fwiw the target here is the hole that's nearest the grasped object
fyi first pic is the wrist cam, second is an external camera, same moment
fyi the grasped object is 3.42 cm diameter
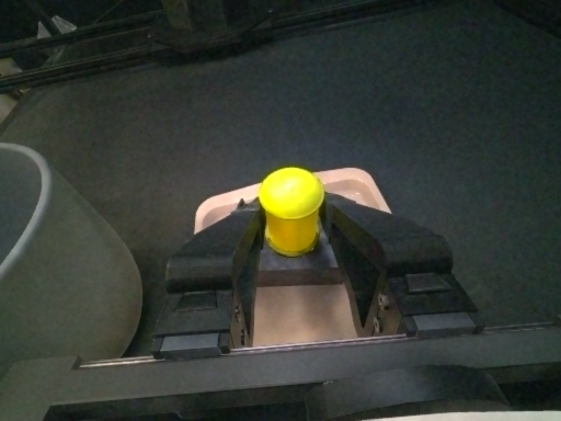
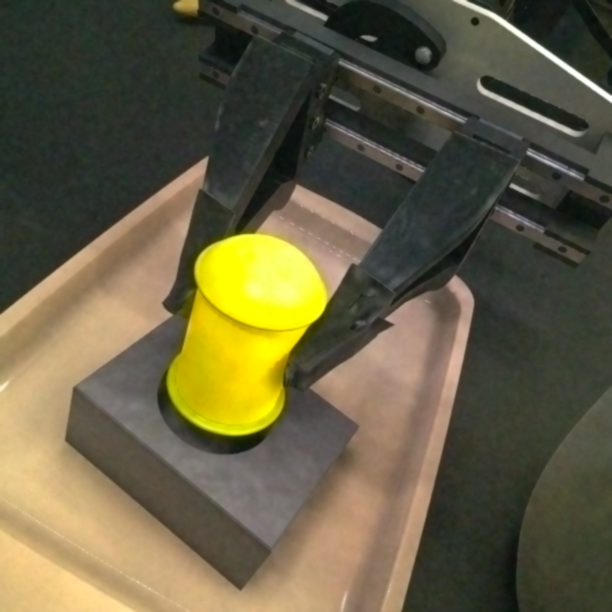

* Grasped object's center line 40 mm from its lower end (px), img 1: (291, 193)
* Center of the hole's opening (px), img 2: (218, 399)
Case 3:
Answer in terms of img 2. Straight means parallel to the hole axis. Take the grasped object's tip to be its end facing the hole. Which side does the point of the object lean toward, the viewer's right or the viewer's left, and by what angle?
The viewer's right, 4°
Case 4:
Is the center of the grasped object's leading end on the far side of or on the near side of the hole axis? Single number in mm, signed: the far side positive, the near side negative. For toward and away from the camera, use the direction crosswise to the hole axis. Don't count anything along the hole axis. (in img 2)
1.9
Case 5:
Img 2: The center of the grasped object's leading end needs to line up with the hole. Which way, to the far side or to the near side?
Near side
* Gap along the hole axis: 4.5 mm
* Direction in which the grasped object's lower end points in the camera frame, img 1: [0.05, 0.57, 0.82]
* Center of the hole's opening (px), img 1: (292, 232)
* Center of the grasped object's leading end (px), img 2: (226, 387)
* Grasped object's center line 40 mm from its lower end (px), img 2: (261, 283)
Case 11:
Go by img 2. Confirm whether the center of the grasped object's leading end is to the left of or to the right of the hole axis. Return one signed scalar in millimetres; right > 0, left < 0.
0.6
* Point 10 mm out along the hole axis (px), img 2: (227, 379)
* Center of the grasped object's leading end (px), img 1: (292, 232)
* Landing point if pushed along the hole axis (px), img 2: (222, 395)
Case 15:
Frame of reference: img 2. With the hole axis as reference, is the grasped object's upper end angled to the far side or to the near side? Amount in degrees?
Far side, 3°
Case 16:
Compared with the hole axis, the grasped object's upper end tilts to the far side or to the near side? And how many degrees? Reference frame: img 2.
Far side, 3°
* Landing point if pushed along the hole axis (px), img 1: (293, 235)
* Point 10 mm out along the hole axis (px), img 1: (291, 224)
